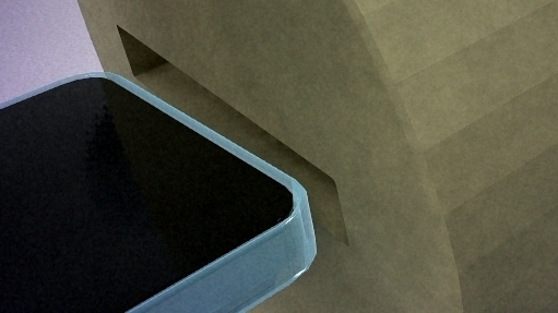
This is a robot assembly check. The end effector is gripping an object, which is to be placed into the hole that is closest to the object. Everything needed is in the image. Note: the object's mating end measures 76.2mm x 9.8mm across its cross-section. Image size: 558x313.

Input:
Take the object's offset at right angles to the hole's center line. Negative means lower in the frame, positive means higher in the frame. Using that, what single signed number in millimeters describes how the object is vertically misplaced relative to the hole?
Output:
-3.1 mm

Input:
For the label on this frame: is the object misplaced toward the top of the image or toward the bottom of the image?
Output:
Bottom

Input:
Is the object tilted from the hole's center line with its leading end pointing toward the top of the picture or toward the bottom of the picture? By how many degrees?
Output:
1 degree down

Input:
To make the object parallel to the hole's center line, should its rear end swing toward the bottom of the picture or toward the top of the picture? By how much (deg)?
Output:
1 degree down

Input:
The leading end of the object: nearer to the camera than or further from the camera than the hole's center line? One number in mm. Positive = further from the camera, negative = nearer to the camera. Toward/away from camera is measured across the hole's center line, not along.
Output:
2.8

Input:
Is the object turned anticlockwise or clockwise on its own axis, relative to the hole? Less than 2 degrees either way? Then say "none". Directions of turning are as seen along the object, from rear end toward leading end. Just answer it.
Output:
none

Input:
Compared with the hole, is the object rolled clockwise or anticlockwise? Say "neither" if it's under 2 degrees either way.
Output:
neither

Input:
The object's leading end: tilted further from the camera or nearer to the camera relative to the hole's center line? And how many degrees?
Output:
5 degrees further

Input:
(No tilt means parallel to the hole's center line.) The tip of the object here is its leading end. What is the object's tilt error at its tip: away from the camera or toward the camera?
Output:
The tip is off by 5° away from the camera.
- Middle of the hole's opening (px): (214, 117)
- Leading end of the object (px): (203, 143)
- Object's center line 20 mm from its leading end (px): (96, 194)
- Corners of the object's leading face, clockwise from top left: (110, 68), (314, 188), (324, 242), (123, 111)
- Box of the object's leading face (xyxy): [110, 68, 324, 242]
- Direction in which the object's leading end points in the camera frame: [0.73, -0.38, 0.57]
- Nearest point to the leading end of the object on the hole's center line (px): (198, 125)
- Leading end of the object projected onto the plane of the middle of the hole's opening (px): (217, 135)
